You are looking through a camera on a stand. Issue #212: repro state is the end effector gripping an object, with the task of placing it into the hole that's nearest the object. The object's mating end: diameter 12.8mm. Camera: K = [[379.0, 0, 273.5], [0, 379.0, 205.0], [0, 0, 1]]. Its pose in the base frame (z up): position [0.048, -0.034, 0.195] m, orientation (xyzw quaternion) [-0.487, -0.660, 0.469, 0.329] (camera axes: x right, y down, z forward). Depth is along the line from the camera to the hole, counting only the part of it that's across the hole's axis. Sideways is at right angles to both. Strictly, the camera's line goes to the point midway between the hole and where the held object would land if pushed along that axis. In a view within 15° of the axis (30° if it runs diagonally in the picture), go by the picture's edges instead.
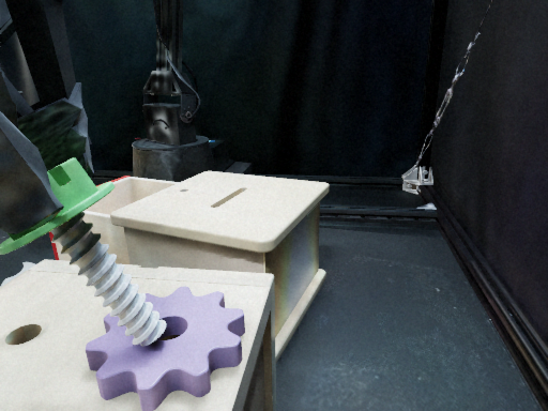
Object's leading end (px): (152, 333)
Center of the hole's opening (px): (168, 327)
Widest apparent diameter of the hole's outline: 39 px
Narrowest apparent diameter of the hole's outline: 23 px
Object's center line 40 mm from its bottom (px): (77, 235)
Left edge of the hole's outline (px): (149, 332)
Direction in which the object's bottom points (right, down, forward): [0.45, 0.83, 0.32]
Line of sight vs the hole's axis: 54.0°
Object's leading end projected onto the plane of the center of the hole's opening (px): (154, 343)
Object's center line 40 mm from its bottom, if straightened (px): (134, 221)
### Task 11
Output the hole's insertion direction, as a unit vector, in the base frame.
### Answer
[0.00, 0.00, -1.00]
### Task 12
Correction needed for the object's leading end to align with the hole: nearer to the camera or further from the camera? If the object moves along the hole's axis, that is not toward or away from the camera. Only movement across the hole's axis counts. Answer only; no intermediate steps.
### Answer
Further
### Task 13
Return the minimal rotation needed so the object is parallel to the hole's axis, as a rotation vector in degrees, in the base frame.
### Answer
[-24, -9, 0]
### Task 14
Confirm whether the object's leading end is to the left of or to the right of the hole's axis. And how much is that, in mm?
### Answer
Left, 5.4 mm
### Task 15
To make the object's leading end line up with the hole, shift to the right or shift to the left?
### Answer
Right
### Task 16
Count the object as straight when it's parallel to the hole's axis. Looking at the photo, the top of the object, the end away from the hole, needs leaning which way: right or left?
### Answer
right
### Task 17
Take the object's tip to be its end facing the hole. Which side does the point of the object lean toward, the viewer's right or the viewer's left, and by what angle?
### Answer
The viewer's right, 24.1°
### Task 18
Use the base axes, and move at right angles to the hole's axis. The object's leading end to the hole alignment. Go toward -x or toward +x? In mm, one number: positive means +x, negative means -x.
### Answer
-8.4
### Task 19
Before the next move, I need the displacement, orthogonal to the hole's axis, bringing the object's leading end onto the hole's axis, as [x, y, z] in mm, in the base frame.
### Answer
[-8.4, 0.1, 0.0]
